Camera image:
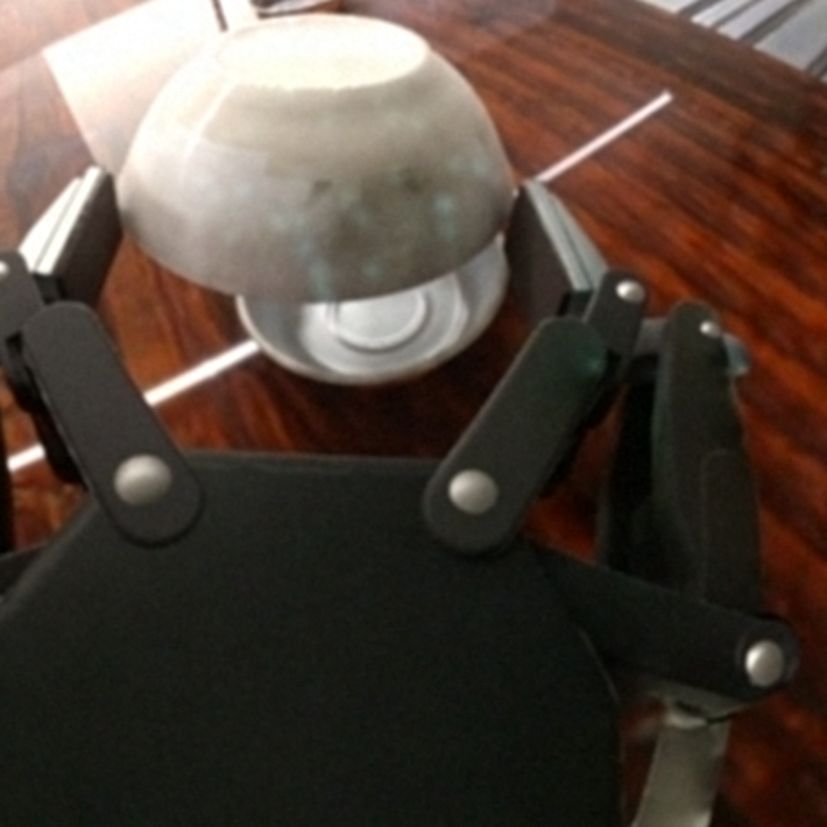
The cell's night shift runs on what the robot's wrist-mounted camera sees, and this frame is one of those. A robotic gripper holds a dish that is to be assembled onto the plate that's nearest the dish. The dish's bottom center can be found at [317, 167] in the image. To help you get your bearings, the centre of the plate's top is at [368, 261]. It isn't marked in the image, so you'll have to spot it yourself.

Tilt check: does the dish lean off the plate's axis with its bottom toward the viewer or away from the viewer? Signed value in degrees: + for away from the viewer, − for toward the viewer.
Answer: -6
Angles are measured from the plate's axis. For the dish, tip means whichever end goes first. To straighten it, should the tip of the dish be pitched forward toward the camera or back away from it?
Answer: The tip should be pitched back away from the camera.
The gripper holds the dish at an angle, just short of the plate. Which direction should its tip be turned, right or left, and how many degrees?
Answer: Right, 12 degrees
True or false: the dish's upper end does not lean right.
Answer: false
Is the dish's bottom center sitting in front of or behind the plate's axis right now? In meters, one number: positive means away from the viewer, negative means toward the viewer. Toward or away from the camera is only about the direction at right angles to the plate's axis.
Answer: 0.0078
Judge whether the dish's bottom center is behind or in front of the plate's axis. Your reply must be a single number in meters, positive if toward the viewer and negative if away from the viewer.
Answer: -0.0078
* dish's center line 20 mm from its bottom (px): [317, 94]
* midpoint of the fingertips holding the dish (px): [315, 172]
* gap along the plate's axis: 0.0293 m
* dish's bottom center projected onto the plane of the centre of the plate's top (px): [337, 248]
